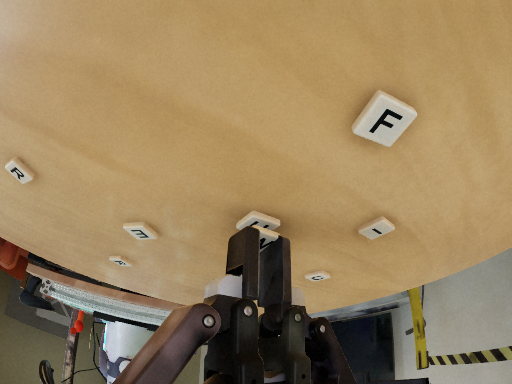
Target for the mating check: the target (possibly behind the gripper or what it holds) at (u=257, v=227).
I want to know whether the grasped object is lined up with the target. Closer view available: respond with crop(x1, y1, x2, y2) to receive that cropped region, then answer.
crop(200, 170, 300, 270)
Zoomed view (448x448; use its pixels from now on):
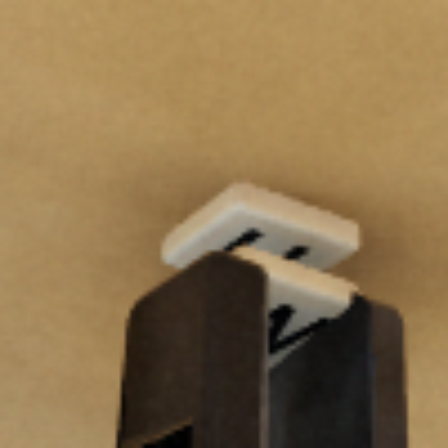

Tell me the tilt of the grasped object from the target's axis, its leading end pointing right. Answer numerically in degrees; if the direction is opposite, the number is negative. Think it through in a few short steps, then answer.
Leading end at [258, 300]
10 mm back along its center line: [266, 367]
If it were straight, that would be at [256, 373]
The difference has a component of 10.1 px right
At about 8.2 px/mm, that's 10.1 / 8.2 = 1.2 mm
Its rear end leans asin(1.2 / 10) = 7° that way, so its leading end points left
Final answer: -7

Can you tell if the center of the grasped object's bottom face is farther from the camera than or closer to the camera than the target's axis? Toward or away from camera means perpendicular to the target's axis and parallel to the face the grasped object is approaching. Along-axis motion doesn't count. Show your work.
Leading end at [258, 300], target at [259, 258]
Gap along the axis ≈ 4.2 mm
Pushed straight on, it lands at [259, 271]
Its miss has a component of 12.9 px farther from the camera
Scale that way ≈ 3.61 px/mm
Offset = 12.9 / 3.61 = 3.6 mm
Final answer: Farther

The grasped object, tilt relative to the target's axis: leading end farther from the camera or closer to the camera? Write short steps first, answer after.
Leading end at [258, 300]
10 mm back along its center line: [266, 367]
If it were straight, that would be at [256, 373]
The difference has a component of 4.6 px closer to the camera
At about 3.05 px/mm, that's 4.6 / 3.05 = 1.5 mm
Its rear end leans asin(1.5 / 10) = 9° that way, so its leading end points farther from the camera
Final answer: Farther

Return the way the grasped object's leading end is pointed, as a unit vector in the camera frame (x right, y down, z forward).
[-0.09, -0.71, 0.70]
